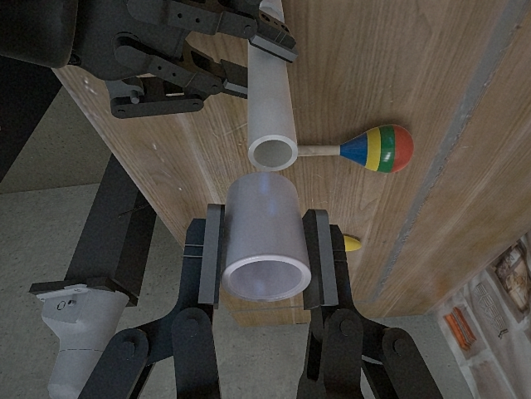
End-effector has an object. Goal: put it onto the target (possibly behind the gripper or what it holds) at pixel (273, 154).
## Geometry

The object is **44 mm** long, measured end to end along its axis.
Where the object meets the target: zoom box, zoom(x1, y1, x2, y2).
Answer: zoom(160, 70, 420, 330)
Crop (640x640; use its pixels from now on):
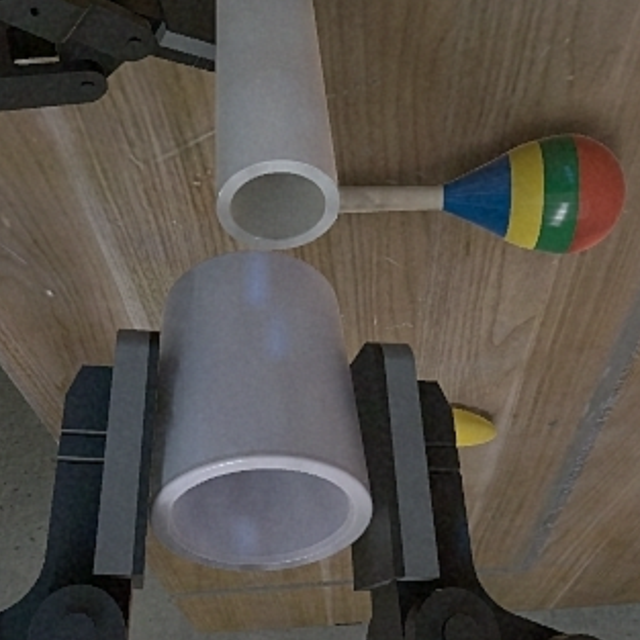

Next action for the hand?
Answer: Tilt the object's back end 7.9 deg to the far side, pivoting on its leading end. Move the object 0.69 cm right. Then slide it straight on.
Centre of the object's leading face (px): (250, 316)
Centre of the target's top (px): (278, 208)
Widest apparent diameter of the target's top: 125 px
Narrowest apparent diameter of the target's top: 88 px
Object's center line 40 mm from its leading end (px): (260, 499)
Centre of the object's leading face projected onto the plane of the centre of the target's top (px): (246, 212)
